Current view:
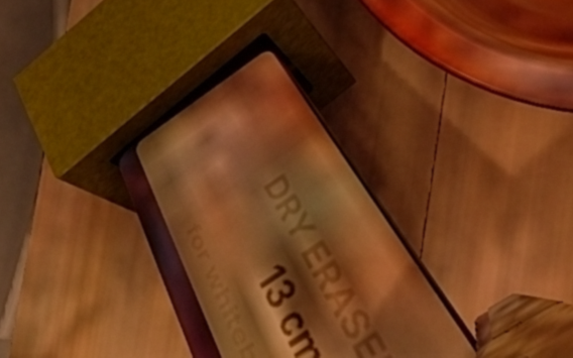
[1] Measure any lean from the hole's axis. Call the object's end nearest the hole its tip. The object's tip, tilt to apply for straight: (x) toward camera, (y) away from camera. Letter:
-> x
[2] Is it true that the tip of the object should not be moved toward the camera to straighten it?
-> No
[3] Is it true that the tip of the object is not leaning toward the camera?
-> Yes
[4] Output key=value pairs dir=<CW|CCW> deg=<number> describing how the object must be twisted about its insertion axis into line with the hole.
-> dir=CCW deg=4
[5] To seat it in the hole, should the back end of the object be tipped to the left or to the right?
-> right
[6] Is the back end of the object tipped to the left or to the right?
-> left
